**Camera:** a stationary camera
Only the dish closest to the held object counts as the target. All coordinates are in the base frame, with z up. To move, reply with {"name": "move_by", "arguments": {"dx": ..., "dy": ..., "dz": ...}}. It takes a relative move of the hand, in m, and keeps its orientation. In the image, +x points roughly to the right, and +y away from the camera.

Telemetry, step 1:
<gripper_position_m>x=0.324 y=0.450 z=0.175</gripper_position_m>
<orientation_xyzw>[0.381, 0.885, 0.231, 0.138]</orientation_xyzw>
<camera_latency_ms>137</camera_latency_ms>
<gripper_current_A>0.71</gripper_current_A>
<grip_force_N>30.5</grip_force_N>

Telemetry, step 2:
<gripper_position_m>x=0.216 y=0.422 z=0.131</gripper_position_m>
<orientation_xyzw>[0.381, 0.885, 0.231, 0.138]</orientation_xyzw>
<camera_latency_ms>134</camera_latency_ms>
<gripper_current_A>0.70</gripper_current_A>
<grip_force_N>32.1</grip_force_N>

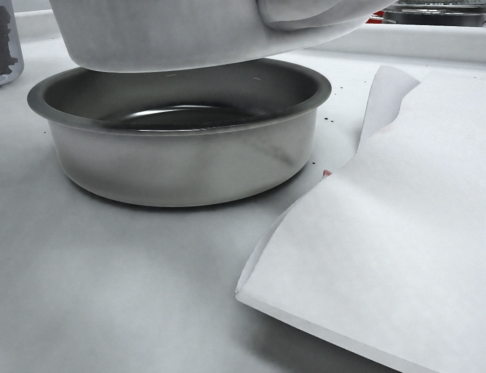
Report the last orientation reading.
[0.381, 0.885, 0.231, 0.138]
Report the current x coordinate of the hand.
0.216
